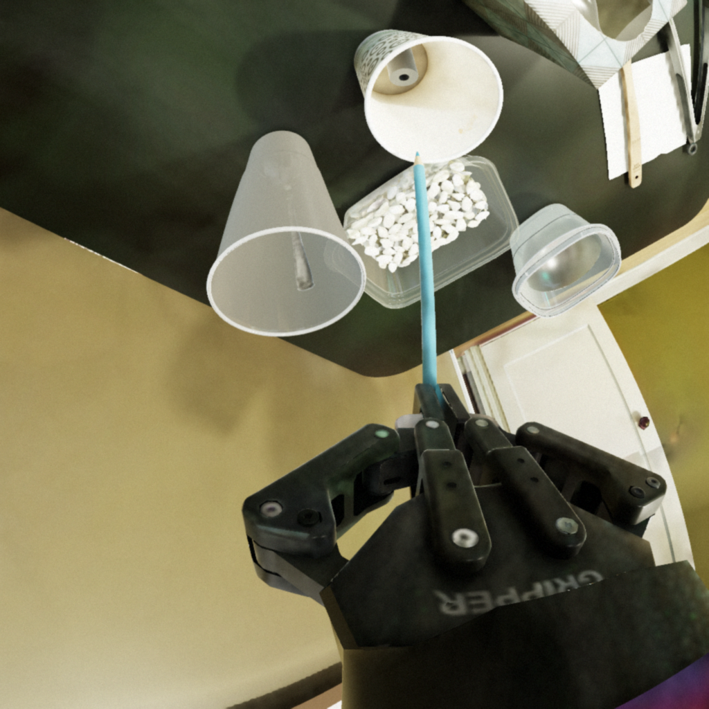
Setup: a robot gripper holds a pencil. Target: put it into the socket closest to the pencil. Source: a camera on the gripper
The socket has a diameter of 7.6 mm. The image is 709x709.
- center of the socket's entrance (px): [404, 77]
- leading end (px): [417, 151]
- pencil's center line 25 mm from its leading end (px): [419, 181]
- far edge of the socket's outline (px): [404, 80]
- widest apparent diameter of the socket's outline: 10 px
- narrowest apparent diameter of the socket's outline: 6 px
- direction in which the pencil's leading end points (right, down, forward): [0.02, -0.98, 0.20]
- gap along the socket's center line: 74.7 mm
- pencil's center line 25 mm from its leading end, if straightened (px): [423, 185]
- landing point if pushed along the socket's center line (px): [400, 69]

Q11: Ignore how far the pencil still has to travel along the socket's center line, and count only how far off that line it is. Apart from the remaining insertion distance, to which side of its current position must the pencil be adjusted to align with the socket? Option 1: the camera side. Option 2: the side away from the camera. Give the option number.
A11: 2

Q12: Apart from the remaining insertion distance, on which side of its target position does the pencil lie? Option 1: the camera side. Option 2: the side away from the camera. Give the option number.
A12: 1

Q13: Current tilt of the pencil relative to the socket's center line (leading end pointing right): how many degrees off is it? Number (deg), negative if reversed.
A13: 3.2

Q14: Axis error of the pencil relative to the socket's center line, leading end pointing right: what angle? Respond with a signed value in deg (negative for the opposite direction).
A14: 3.2

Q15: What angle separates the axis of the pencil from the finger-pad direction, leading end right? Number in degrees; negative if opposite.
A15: -0.2

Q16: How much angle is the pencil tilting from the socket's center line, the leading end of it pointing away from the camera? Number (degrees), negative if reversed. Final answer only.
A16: 13.3

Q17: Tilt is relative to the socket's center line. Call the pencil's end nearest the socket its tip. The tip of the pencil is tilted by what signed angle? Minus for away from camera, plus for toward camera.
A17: -13.3°
